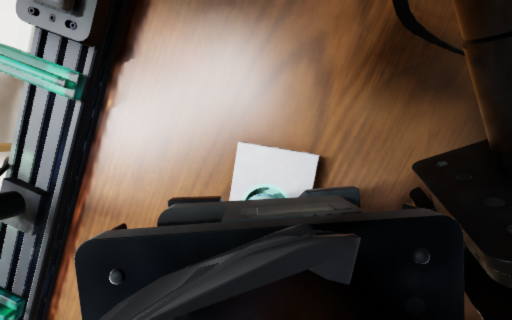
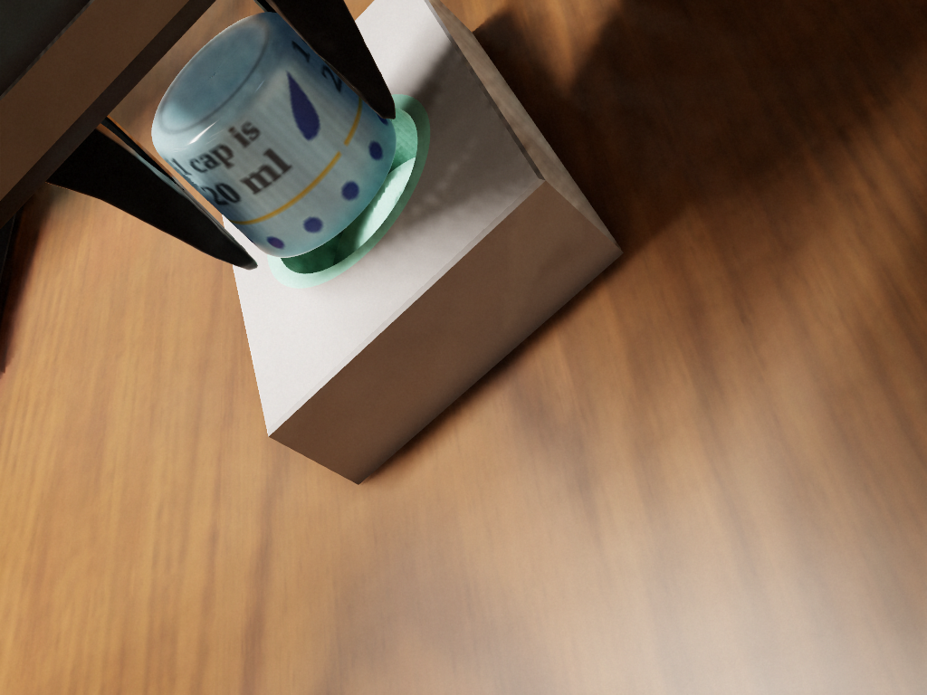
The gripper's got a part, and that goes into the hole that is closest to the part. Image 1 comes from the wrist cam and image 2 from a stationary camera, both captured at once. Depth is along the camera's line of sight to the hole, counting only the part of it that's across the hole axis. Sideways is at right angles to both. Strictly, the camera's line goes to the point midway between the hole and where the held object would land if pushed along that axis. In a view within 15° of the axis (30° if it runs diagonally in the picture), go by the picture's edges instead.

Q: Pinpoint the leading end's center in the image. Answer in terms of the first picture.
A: (263, 213)
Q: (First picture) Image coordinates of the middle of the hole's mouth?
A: (265, 209)
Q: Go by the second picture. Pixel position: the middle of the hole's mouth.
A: (344, 189)
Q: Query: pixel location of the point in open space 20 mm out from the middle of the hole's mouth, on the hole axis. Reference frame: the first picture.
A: (263, 219)
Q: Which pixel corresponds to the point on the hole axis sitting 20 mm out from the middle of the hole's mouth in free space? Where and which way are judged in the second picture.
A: (265, 128)
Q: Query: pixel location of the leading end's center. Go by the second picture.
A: (327, 186)
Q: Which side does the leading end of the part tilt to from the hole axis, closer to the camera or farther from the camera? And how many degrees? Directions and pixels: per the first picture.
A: Farther, 1 degree
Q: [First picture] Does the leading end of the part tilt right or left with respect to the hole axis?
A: Left
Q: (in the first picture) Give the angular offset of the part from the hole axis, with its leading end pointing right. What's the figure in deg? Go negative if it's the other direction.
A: -6
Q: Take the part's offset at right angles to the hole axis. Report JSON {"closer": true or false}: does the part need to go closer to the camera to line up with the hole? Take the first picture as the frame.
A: {"closer": true}
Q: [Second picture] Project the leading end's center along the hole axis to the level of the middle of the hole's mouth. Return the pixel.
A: (343, 198)
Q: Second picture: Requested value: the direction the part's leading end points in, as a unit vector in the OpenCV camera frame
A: [0.57, 0.53, 0.63]
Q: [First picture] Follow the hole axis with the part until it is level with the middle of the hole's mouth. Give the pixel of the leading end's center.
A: (264, 212)
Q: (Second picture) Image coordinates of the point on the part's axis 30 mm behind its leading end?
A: (213, 76)
